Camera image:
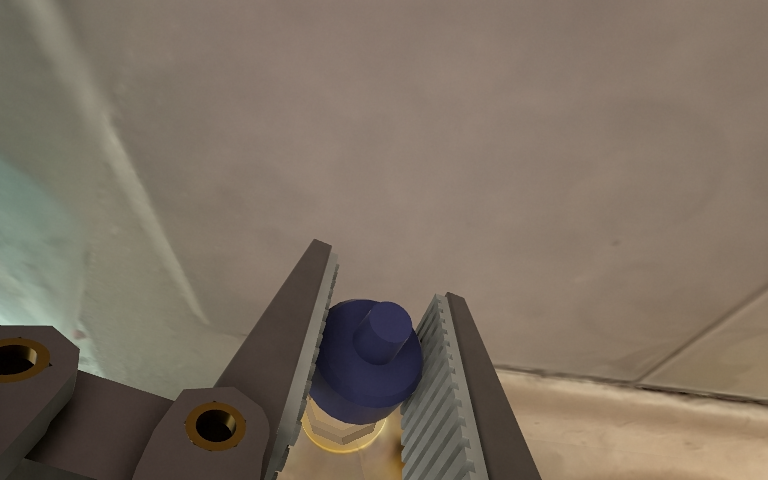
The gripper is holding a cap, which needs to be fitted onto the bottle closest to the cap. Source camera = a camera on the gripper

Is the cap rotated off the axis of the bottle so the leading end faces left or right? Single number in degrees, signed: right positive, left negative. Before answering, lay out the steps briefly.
Leading end at [355, 368]
20 mm back along its center line: [387, 326]
If it were straight, that would be at [356, 327]
The difference has a component of 31.0 px right
At about 5.13 px/mm, that's 31.0 / 5.13 = 6.0 mm
Its tail end leans asin(6.0 / 20) = 17° that way, so its leading end points left
Final answer: -17

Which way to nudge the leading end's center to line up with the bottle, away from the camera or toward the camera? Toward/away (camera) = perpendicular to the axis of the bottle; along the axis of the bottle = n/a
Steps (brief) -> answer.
Leading end at [355, 368], bottle at [343, 392]
Gap along the axis ≈ 6.4 mm
Pushed straight on, it lands at [355, 379]
Its miss has a component of 13.3 px away from the camera
Scale that way ≈ 4.17 px/mm
Offset = 13.3 / 4.17 = 3.2 mm
Final answer: toward

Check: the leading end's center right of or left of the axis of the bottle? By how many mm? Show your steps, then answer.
Leading end at [355, 368], bottle at [343, 392]
Gap along the axis ≈ 6.4 mm
Pushed straight on, it lands at [355, 379]
Its miss has a component of 11.9 px right
Scale that way ≈ 4.24 px/mm
Offset = 11.9 / 4.24 = 2.8 mm
Final answer: right, 2.8 mm

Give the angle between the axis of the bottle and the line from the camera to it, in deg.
20°

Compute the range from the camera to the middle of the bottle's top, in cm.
11.1 cm
